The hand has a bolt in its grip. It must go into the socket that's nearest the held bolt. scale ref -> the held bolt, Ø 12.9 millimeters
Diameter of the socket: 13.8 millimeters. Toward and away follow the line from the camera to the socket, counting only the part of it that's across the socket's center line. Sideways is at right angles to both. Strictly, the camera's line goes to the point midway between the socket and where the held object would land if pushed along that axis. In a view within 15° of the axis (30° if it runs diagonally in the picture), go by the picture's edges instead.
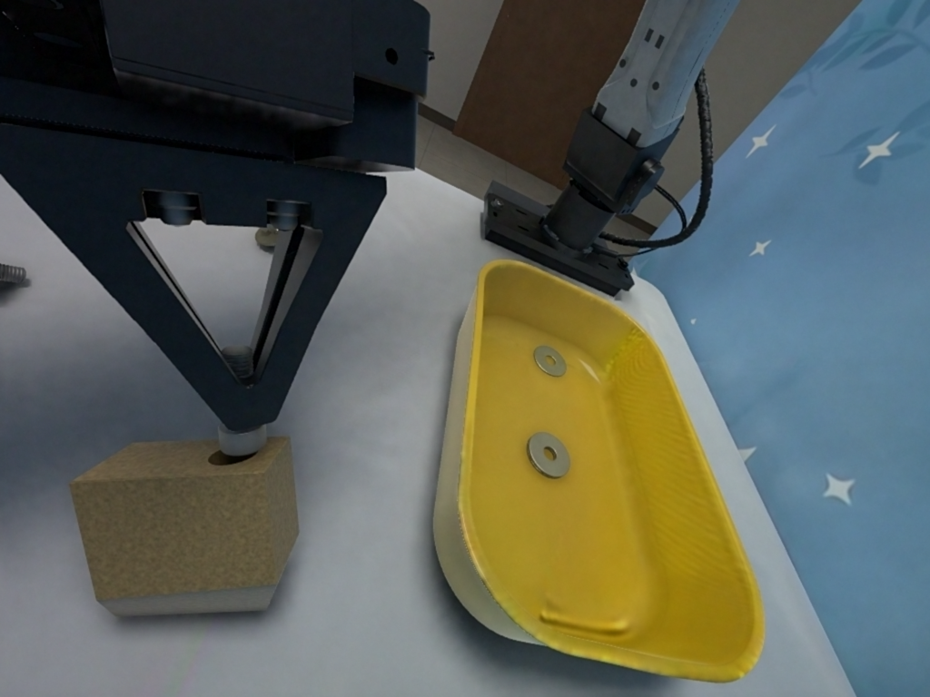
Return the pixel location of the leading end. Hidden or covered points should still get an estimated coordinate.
(244, 445)
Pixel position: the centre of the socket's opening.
(234, 454)
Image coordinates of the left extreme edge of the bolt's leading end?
(220, 449)
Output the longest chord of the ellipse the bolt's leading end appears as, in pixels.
47 px
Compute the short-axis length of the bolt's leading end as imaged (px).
21 px
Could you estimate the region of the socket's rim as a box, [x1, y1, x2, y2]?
[207, 444, 258, 465]
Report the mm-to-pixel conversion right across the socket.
3.7
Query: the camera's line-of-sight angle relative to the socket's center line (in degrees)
66°
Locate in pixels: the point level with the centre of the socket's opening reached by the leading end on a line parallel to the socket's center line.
(244, 451)
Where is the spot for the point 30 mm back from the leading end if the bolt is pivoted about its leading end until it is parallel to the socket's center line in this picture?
(232, 354)
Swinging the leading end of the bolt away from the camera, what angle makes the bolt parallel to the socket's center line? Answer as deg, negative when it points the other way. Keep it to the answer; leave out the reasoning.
-8
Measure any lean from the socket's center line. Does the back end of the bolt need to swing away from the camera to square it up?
Yes
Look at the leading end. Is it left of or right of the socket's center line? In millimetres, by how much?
Right, 3.0 mm
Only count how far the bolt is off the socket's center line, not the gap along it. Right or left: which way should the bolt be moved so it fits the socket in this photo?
left
